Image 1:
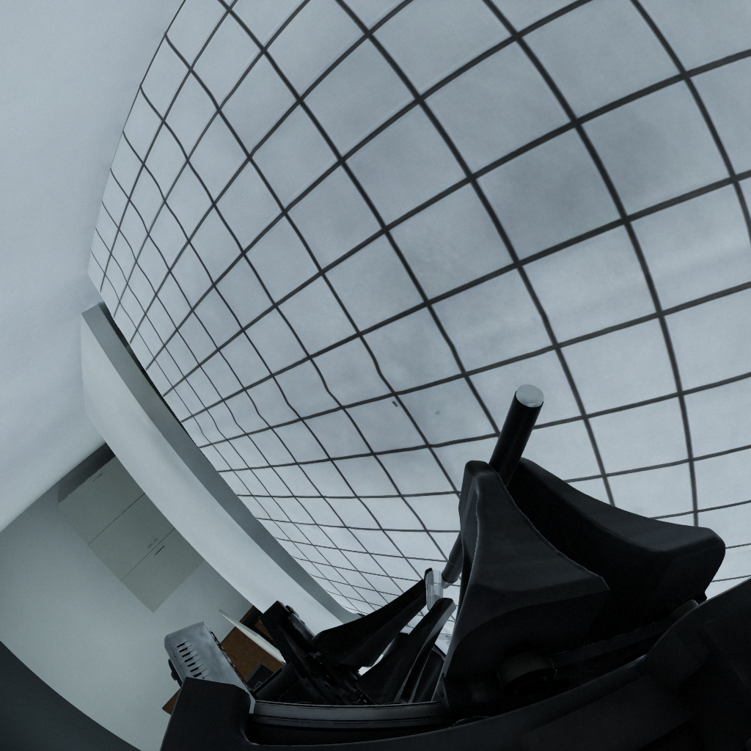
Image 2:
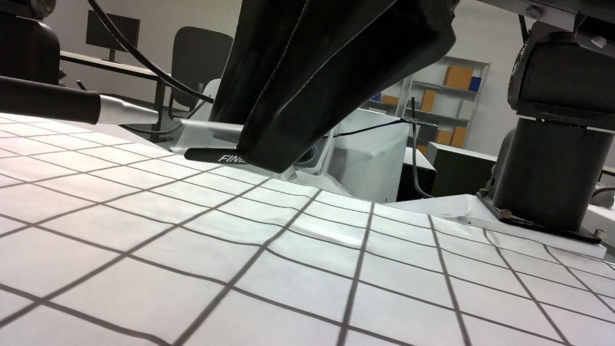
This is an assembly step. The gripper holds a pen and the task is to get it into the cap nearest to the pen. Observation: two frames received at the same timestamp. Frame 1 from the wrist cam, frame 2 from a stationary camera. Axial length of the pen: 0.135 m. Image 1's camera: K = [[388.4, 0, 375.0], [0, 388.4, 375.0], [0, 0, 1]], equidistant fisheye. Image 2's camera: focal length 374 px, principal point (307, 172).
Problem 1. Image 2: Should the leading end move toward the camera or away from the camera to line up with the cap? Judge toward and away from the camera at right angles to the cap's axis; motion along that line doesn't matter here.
Toward
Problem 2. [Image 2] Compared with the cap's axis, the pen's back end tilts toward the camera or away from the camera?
Away
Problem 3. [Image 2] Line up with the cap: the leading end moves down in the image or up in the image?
Down
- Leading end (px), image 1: (444, 585)
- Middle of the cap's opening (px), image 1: (434, 577)
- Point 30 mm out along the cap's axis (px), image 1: (434, 550)
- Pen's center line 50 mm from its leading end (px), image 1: (465, 544)
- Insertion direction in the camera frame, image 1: [0.12, 0.83, 0.54]
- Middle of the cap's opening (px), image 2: (175, 135)
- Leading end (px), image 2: (157, 117)
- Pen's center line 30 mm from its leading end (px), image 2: (26, 98)
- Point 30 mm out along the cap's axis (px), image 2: (50, 126)
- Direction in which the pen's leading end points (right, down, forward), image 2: [0.77, 0.05, 0.64]
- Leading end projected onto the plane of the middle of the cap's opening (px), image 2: (164, 118)
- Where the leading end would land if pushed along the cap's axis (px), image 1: (444, 587)
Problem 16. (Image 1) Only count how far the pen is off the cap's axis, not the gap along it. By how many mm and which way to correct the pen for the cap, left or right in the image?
5.3 mm left
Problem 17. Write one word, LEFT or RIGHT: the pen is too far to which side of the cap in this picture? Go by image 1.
RIGHT
